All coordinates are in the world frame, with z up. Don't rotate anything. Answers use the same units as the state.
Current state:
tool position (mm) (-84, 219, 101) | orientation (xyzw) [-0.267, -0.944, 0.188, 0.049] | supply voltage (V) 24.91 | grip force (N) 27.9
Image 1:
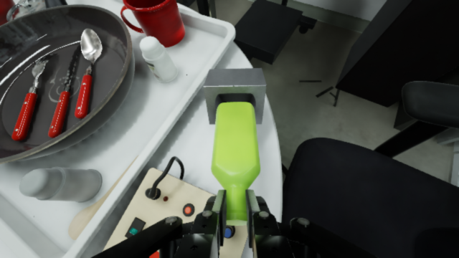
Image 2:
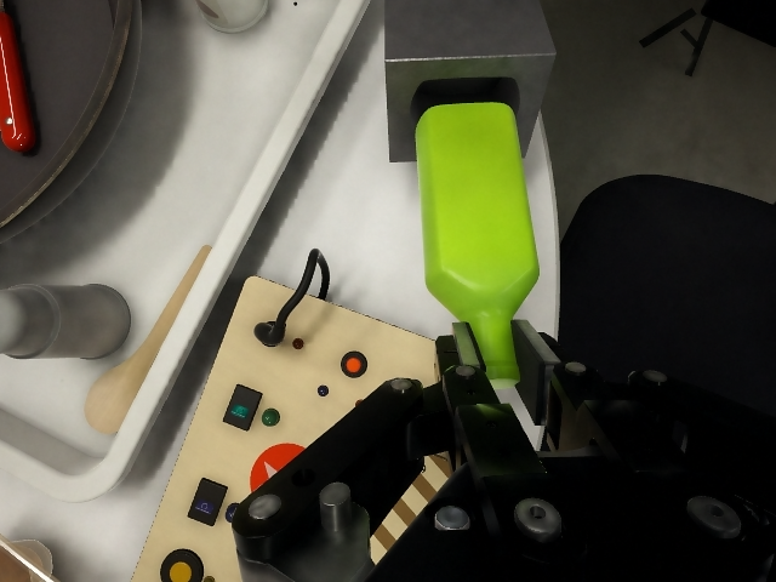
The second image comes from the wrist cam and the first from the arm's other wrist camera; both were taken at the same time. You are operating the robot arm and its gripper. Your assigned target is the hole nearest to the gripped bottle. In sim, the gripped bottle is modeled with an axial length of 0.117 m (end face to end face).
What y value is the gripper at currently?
219
